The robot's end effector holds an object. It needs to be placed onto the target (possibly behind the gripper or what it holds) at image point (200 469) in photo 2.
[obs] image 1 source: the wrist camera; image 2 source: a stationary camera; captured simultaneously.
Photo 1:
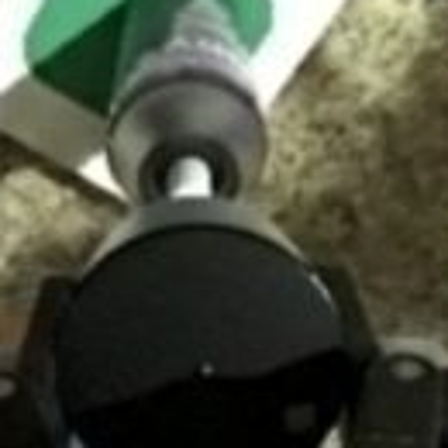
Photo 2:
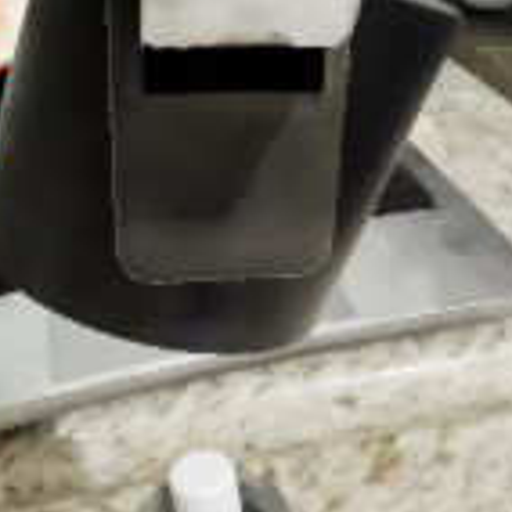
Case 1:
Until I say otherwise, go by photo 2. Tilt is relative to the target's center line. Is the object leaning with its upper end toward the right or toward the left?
Its upper end is leaning toward the right.

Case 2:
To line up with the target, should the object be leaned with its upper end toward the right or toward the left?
Its upper end should be leaned toward the left.
